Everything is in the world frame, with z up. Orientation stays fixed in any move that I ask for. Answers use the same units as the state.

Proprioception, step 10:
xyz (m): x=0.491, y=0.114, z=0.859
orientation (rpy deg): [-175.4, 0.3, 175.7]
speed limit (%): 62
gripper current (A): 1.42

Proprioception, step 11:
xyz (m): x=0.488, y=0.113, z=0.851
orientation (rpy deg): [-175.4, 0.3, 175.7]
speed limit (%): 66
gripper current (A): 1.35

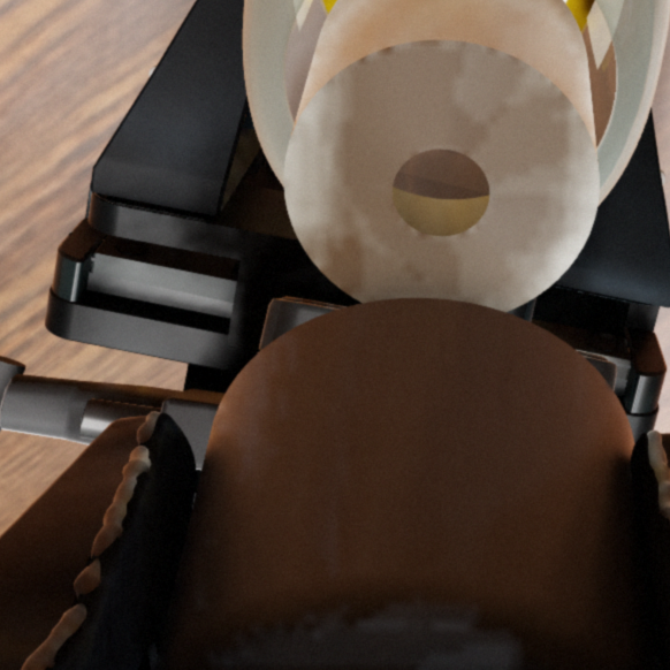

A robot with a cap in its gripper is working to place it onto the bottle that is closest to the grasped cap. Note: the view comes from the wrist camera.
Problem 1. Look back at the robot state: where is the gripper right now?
x=0.488, y=0.113, z=0.851

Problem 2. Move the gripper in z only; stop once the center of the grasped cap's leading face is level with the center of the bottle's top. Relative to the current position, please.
x=0.000, y=0.000, z=-0.017

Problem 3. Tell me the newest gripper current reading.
1.35 A

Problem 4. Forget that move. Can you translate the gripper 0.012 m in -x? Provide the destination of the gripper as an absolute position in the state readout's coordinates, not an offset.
x=0.476, y=0.113, z=0.851

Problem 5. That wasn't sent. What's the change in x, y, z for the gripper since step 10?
x=-0.003, y=-0.001, z=-0.008
